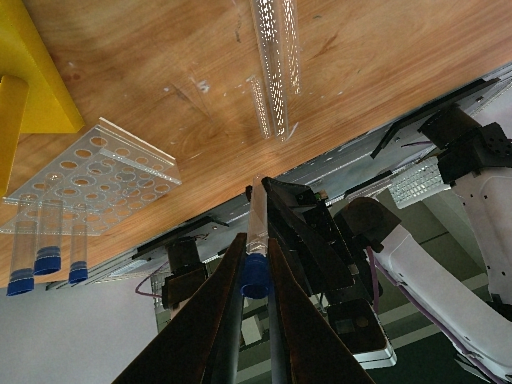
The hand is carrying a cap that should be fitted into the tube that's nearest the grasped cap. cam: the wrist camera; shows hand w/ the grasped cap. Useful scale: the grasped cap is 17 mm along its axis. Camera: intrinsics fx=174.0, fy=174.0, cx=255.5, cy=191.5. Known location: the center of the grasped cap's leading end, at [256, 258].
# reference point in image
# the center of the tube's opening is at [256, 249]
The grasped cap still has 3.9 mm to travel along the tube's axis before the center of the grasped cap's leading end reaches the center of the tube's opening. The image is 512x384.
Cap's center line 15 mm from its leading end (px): [255, 287]
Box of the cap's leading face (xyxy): [245, 251, 267, 265]
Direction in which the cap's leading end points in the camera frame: [0.04, -0.53, 0.85]
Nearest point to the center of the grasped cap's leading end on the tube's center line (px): [256, 256]
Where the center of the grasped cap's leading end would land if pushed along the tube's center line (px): [256, 252]
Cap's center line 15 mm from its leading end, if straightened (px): [255, 288]
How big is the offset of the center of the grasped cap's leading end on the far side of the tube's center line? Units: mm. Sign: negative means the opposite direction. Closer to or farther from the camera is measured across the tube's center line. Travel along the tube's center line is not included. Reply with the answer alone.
+2.1
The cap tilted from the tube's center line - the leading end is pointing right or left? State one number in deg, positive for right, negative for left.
0
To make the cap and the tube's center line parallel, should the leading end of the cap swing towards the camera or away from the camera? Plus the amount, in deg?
Towards, 2°
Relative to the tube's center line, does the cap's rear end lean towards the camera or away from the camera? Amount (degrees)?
Towards, 2°
